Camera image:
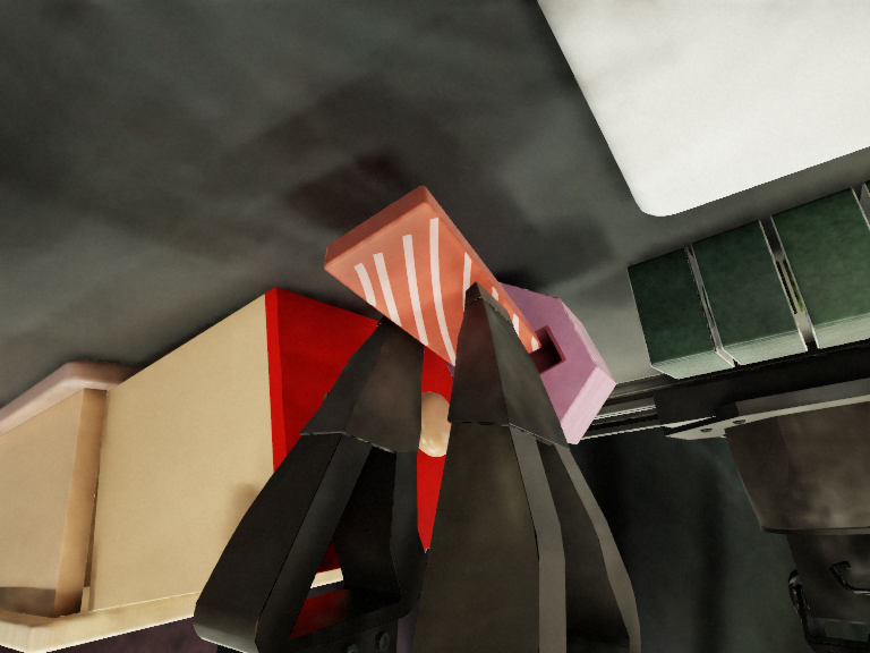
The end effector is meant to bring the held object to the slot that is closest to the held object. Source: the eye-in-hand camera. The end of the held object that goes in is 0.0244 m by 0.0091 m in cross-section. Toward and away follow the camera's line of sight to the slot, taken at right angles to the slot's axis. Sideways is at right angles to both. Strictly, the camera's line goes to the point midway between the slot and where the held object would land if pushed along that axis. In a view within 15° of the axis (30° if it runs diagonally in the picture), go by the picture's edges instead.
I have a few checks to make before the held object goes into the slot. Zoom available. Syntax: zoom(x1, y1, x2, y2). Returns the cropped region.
zoom(320, 180, 660, 520)
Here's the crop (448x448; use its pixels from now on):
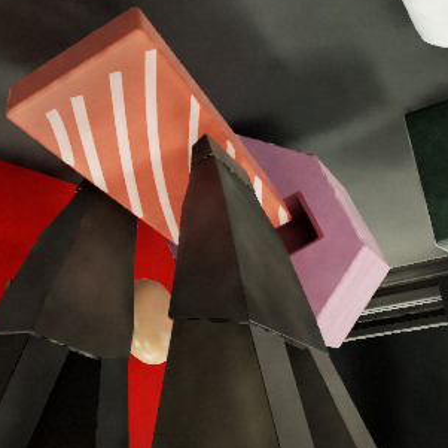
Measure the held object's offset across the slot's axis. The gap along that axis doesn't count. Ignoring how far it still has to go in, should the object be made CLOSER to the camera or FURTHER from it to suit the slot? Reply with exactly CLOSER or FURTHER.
CLOSER
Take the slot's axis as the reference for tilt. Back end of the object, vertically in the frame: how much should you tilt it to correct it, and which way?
7°, down
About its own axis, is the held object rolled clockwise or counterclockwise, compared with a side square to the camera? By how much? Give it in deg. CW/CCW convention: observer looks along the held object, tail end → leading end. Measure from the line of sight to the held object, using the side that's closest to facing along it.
19° clockwise
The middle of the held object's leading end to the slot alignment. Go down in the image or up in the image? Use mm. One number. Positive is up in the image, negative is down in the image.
-1
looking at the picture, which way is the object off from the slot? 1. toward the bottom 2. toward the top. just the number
2
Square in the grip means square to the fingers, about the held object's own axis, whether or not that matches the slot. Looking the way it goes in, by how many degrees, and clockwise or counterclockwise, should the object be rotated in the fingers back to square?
It should be rotated 26° clockwise back to square.
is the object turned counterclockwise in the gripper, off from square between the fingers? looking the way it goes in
yes
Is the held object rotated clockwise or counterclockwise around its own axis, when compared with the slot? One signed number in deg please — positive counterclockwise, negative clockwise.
0
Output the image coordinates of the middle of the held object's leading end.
[241, 228]
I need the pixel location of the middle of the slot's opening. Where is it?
[257, 243]
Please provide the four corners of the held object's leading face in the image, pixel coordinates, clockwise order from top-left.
[192, 236], [278, 190], [293, 219], [204, 265]
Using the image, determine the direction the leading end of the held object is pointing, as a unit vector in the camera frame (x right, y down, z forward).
[0.44, 0.36, 0.82]
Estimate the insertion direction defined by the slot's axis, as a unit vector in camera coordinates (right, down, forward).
[0.48, 0.25, 0.84]
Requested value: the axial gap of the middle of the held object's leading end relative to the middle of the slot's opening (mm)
1
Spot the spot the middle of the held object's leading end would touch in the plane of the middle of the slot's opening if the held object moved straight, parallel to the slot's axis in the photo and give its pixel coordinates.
[243, 229]
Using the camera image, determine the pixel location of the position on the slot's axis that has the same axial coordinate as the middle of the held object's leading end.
[256, 242]
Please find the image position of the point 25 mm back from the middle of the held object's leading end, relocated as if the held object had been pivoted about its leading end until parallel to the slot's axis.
[198, 204]
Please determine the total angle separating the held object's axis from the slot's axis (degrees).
7
